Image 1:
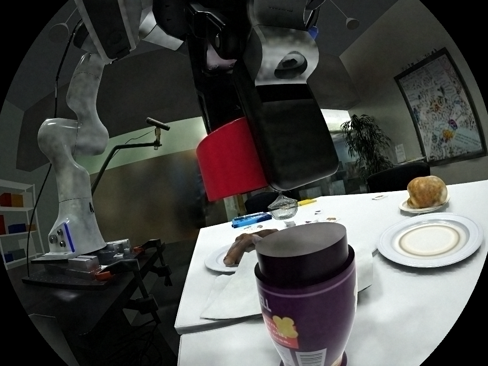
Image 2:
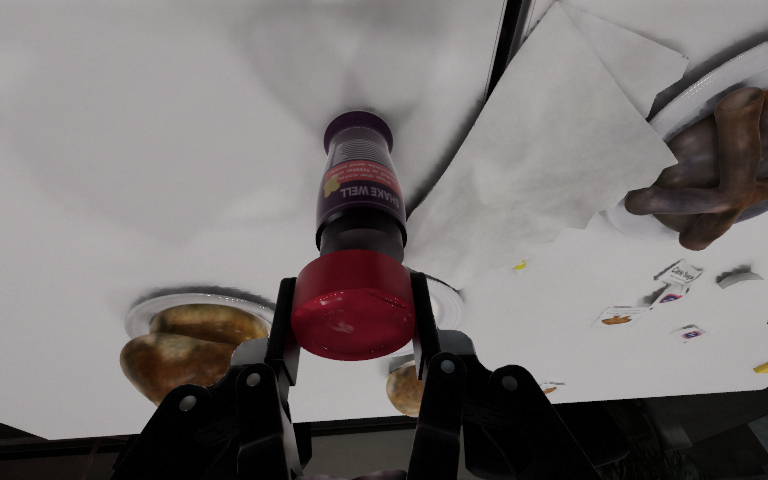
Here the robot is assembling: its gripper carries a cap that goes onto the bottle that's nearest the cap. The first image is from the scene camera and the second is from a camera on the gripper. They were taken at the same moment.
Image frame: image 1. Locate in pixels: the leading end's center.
x=269, y=184
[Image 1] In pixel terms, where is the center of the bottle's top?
x=300, y=236
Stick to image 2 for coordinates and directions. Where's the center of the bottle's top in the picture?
x=362, y=258
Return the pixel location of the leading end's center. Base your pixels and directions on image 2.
x=354, y=289
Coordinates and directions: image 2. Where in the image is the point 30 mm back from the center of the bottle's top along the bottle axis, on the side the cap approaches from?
x=364, y=310
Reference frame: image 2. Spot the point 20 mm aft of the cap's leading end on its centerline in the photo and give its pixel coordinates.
x=355, y=330
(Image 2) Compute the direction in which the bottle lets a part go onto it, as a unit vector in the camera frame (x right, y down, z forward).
[-0.07, -0.73, 0.68]
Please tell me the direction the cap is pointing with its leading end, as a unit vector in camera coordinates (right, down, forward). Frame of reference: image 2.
[-0.07, -0.69, 0.72]
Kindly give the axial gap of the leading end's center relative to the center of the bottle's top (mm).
26.0 mm
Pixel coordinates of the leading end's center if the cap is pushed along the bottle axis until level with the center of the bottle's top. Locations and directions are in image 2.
x=354, y=244
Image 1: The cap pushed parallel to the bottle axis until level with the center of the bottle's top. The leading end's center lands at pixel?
x=282, y=245
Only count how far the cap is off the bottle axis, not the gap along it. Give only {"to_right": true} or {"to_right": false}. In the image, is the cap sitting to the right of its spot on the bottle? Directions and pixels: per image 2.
{"to_right": false}
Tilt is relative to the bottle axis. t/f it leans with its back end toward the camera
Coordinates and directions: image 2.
true
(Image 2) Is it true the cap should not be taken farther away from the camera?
No
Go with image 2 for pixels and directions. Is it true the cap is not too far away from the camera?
Yes
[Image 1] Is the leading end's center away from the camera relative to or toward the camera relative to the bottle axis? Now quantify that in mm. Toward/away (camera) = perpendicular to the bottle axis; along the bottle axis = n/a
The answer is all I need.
Toward, 7.5 mm
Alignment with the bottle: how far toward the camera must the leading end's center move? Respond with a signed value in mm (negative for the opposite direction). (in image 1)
-7.5
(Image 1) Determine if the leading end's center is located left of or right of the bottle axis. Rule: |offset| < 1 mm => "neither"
Left
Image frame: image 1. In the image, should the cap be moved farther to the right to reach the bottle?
Yes
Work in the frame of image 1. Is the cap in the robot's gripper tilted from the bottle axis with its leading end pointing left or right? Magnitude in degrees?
Right, 3 degrees
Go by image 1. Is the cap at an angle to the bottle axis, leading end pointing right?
Yes
